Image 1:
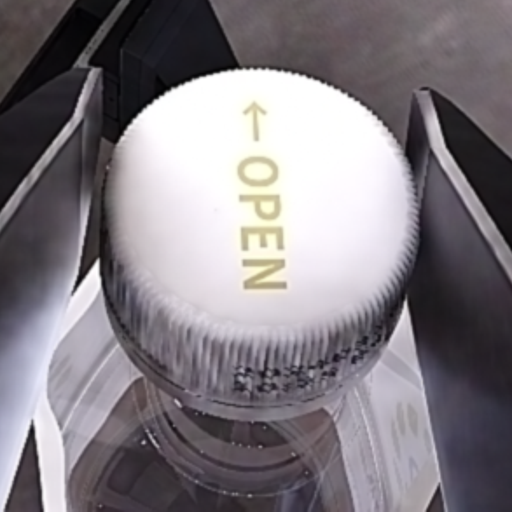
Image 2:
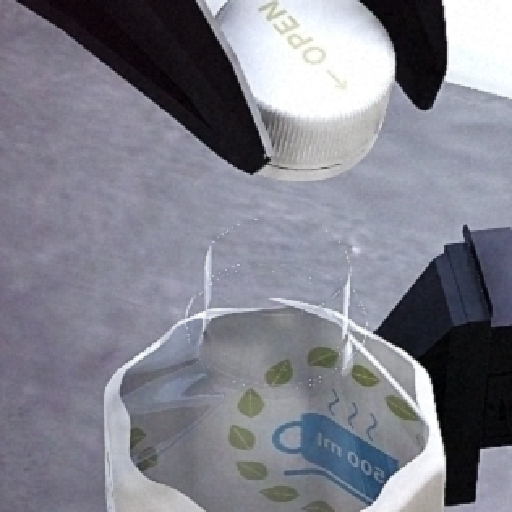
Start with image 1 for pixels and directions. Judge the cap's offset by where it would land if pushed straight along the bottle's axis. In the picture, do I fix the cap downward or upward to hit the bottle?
Fix it upward in the picture.

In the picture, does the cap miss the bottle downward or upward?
It misses downward in the picture.

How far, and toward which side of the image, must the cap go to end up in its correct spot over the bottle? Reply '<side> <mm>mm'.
right 2.5mm

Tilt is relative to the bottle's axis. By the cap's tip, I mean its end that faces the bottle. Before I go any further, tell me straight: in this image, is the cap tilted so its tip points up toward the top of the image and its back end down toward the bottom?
No
